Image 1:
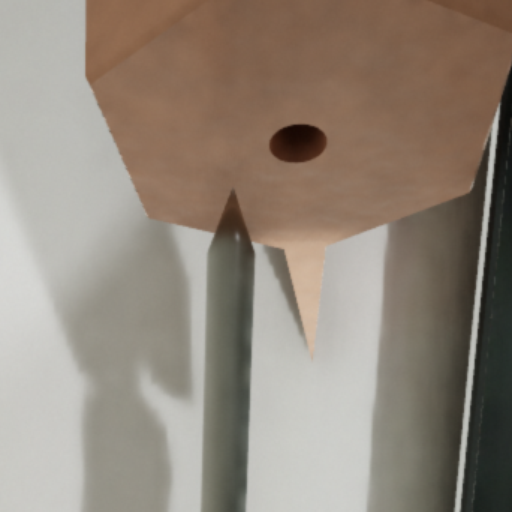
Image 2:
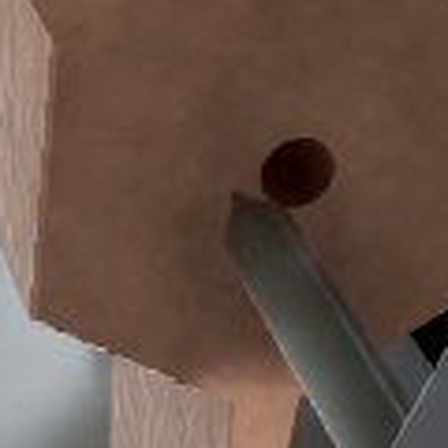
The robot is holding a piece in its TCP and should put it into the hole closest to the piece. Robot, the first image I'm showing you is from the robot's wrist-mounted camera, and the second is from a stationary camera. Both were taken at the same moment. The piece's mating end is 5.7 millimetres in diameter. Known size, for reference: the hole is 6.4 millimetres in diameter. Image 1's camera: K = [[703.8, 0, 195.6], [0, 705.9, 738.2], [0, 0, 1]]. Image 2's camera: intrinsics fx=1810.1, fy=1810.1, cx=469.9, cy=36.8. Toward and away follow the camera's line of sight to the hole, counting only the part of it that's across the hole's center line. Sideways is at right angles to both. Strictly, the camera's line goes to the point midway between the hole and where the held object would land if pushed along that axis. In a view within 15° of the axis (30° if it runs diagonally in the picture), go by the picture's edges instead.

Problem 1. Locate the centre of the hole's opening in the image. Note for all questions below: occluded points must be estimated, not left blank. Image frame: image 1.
(298, 144)
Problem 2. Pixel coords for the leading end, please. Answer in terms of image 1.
(233, 186)
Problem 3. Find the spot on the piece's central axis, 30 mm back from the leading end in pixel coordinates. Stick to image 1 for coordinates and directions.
(223, 465)
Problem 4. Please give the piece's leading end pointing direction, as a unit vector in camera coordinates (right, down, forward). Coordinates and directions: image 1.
[0.03, -0.98, -0.19]
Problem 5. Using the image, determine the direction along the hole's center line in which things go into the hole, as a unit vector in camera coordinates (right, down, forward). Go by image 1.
[0.03, -0.99, -0.15]
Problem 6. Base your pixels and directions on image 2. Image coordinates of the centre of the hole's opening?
(297, 173)
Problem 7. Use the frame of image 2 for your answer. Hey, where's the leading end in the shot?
(232, 190)
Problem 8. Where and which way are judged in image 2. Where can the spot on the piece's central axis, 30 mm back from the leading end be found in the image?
(369, 419)
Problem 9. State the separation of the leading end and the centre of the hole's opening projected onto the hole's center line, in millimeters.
4 mm
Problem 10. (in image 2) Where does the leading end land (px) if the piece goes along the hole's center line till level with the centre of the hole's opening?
(216, 165)
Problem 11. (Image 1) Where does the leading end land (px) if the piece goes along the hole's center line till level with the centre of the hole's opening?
(234, 143)
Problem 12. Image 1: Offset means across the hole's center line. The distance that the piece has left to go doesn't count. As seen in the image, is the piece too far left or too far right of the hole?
Too far left
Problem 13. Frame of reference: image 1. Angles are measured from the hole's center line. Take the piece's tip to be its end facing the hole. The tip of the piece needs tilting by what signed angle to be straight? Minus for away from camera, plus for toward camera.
-2°
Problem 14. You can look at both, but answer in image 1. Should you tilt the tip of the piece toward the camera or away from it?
away
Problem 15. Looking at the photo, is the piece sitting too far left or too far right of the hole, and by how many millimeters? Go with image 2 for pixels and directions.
Too far left, 5 mm
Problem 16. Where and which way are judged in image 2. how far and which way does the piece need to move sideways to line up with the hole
5 mm right
